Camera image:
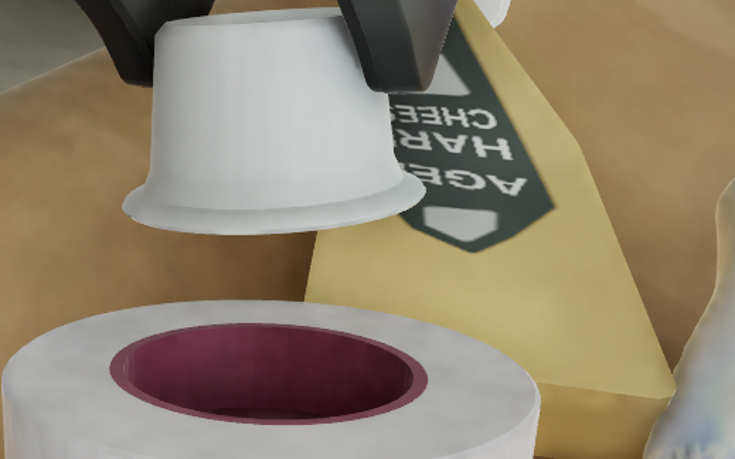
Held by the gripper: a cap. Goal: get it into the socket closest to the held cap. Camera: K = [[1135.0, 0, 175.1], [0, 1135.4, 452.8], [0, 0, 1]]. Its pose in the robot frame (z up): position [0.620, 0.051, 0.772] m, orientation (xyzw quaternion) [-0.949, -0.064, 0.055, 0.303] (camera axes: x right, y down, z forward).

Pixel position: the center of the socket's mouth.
(267,367)
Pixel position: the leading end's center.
(272,199)
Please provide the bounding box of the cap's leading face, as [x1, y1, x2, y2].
[122, 171, 425, 235]
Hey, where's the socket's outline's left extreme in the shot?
(123,361)
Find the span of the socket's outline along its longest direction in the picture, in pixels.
291 px
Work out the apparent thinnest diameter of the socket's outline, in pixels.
92 px
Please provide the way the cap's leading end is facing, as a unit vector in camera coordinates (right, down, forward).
[0.07, 0.91, 0.40]
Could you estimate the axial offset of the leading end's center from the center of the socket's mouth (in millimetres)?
23.4 mm
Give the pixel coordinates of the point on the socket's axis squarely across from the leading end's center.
(275,197)
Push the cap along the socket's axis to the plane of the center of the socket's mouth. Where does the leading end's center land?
(264,371)
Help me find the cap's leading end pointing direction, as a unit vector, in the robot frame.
[0.09, -0.50, -0.86]
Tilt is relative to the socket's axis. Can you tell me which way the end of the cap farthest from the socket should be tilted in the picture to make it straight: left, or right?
Right
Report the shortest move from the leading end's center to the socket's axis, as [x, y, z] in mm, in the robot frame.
[0.2, 1.5, -0.9]
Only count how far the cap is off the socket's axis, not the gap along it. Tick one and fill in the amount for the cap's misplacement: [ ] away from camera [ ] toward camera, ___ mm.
Toward camera, 1.7 mm
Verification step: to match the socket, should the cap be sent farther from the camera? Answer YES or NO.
YES
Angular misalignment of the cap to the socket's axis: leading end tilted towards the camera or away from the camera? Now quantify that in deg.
Away, 1 degree
